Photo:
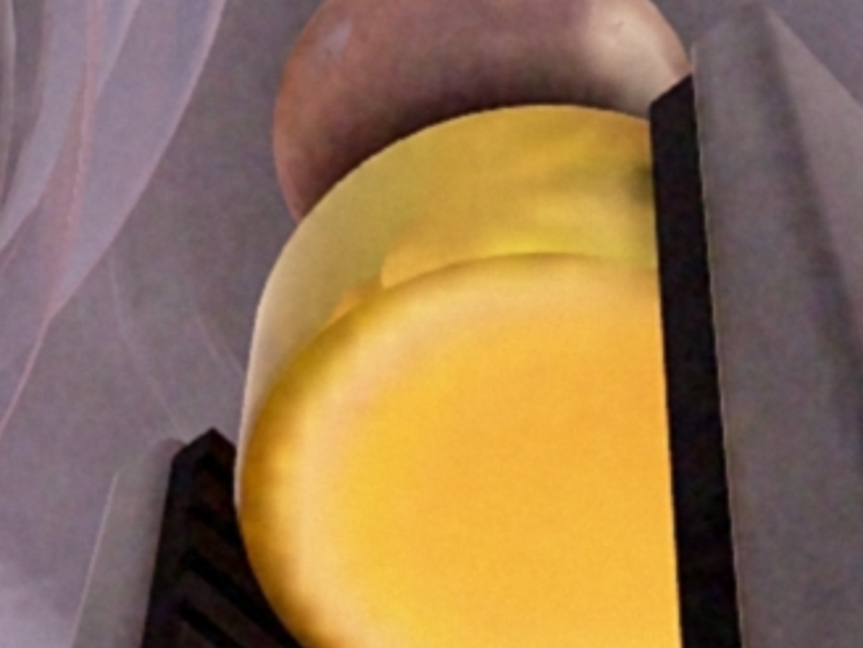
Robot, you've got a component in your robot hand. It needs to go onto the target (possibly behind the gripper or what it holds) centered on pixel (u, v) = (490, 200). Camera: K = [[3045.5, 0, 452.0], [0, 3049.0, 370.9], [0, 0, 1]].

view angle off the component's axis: 35°
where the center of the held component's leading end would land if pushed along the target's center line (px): (533, 304)
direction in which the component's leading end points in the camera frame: [-0.02, -0.58, 0.82]
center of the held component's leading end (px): (536, 352)
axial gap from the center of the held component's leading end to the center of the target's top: 5.6 mm
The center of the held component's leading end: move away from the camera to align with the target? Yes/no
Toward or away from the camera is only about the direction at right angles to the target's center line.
no
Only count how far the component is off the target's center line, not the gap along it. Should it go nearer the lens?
Yes
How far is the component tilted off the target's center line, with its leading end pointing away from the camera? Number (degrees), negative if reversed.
-6
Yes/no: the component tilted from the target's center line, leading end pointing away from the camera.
no
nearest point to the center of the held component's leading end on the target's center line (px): (492, 245)
